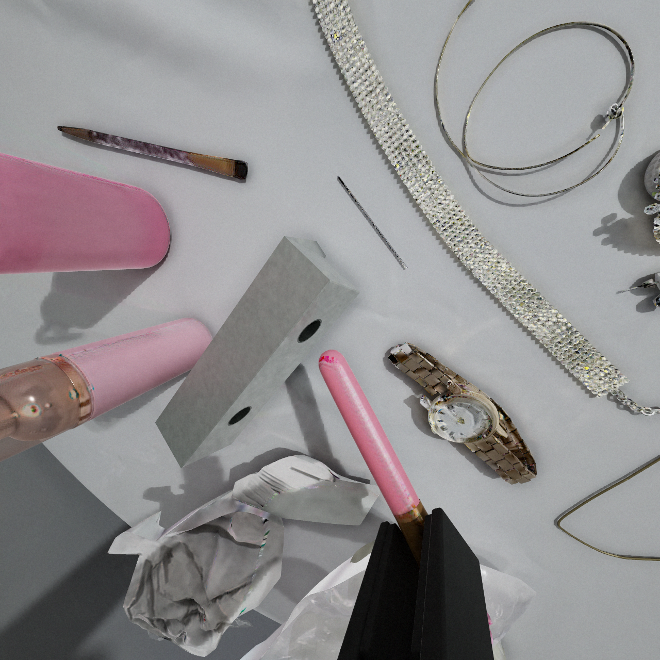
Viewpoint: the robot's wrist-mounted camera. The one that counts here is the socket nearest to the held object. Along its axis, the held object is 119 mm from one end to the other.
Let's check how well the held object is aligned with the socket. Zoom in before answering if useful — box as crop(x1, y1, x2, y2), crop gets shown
crop(230, 250, 430, 450)
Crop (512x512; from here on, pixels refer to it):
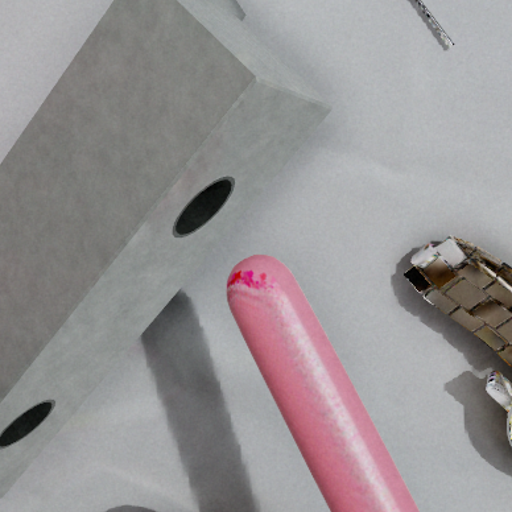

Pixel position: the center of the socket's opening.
[204, 207]

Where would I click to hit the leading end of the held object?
[244, 259]

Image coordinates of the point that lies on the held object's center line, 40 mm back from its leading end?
[356, 470]

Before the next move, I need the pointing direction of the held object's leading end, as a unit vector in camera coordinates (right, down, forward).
[-0.47, -0.85, 0.24]

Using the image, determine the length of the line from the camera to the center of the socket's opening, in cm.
13.4 cm

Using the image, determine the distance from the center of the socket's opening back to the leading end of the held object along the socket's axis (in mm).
13.1 mm

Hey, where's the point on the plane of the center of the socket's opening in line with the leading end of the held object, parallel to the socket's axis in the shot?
[198, 208]

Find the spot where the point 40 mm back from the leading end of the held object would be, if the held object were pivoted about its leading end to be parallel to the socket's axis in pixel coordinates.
[406, 437]

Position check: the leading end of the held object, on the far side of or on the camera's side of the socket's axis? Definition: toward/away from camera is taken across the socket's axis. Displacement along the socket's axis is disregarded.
Camera's side

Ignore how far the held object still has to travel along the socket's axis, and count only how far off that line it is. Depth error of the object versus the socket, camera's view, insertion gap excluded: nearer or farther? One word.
nearer

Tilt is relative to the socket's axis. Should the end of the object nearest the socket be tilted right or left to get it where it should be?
left

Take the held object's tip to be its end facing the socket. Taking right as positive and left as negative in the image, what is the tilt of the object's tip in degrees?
14.0°
